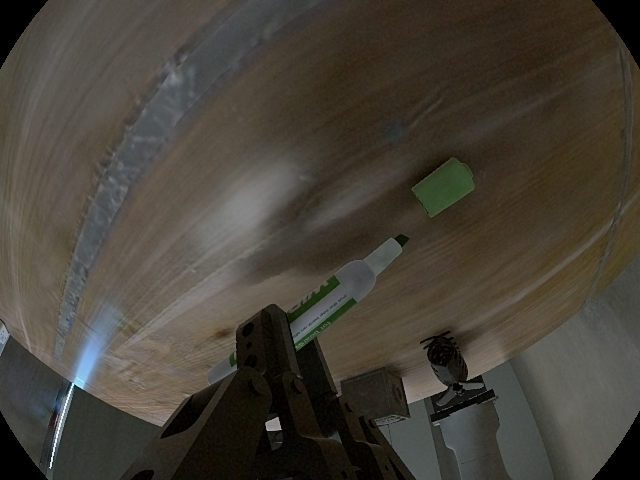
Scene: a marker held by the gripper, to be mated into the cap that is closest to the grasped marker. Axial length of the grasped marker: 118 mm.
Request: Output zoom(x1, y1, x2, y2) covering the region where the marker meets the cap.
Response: zoom(340, 170, 460, 290)
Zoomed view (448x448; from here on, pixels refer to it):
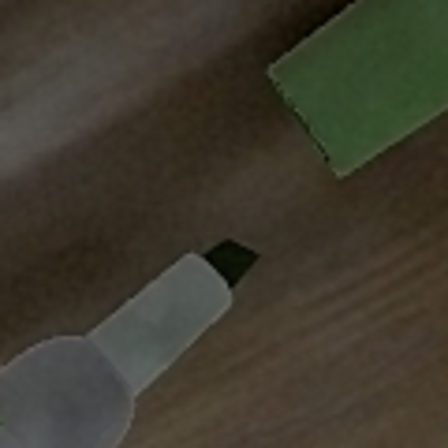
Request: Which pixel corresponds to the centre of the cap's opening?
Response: [303, 123]
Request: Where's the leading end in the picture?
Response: [255, 246]
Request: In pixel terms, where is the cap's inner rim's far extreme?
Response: [302, 126]
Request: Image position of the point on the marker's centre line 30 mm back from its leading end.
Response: [67, 411]
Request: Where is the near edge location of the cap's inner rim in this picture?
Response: [304, 120]
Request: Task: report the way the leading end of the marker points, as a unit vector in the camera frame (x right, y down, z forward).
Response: [0.77, -0.64, 0.00]
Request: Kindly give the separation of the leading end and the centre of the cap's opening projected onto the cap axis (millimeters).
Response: 13 mm
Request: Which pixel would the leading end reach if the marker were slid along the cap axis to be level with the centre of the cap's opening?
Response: [344, 185]
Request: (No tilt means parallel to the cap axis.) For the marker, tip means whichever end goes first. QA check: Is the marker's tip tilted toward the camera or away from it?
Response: The tip is tilted 20.2° away from the camera.
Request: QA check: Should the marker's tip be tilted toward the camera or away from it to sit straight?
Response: The tip should be tilted 20.2° toward the camera.
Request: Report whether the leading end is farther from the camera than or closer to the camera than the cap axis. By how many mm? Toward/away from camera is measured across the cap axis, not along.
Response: Hard to tell from this view: somewhere between 5 mm closer and 25 mm farther. A closer look or another angle would help.
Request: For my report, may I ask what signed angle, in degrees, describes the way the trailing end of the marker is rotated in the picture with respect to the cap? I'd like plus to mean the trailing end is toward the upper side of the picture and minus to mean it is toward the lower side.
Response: -7.5°
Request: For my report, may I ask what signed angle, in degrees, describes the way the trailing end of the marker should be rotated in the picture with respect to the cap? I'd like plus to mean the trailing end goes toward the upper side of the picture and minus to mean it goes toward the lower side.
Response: +7.5°
